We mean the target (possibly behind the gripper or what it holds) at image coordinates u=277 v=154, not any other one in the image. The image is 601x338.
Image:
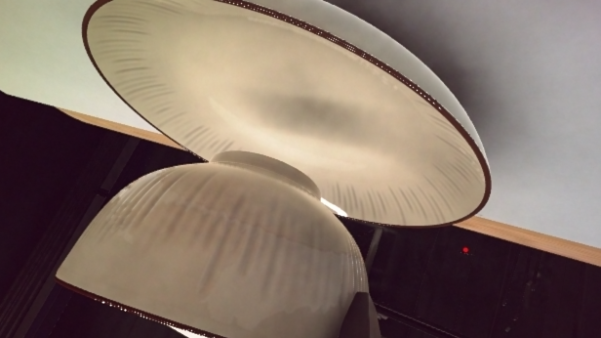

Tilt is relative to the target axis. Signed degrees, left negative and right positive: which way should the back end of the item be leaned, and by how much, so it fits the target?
-4.1°
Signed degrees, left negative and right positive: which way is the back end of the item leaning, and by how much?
+4.1°
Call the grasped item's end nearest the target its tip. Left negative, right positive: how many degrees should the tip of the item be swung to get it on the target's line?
4.1°
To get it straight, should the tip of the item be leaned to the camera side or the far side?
Lean it 7.7° to the camera side.
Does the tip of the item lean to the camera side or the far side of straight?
It leans to the far side, by 7.7°.
